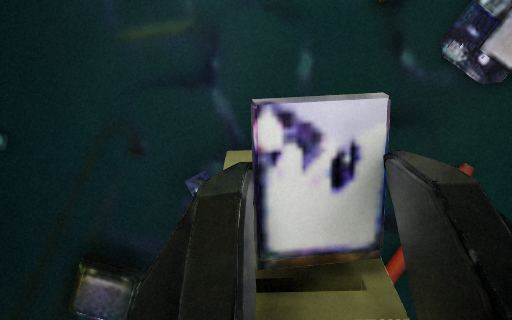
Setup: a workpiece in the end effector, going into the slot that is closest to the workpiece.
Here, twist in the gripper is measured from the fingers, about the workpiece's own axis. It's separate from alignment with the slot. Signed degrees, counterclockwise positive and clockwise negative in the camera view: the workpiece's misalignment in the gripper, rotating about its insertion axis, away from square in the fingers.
9°
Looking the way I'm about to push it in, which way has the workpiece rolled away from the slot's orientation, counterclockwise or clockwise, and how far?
Counterclockwise, 9°.
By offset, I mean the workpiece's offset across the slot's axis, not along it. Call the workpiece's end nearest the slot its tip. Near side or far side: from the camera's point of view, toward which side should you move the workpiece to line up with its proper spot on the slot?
Far side
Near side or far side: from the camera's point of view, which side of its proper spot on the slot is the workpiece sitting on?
Near side
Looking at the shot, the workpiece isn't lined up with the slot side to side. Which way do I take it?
Left
